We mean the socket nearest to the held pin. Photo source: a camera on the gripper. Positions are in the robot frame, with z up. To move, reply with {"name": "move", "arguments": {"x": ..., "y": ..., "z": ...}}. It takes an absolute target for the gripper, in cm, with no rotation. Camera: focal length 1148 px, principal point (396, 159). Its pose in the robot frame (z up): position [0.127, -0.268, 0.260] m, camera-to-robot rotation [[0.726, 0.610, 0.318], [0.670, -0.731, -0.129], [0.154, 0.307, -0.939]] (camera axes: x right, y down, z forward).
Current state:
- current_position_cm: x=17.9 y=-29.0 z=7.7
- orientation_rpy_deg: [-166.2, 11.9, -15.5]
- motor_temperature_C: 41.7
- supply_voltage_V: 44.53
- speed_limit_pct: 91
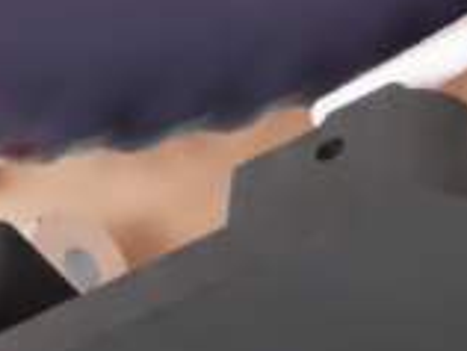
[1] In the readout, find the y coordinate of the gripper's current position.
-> -29.0
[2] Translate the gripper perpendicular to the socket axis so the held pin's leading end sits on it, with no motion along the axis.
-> {"name": "move", "arguments": {"x": 18.0, "y": -28.9, "z": 7.4}}
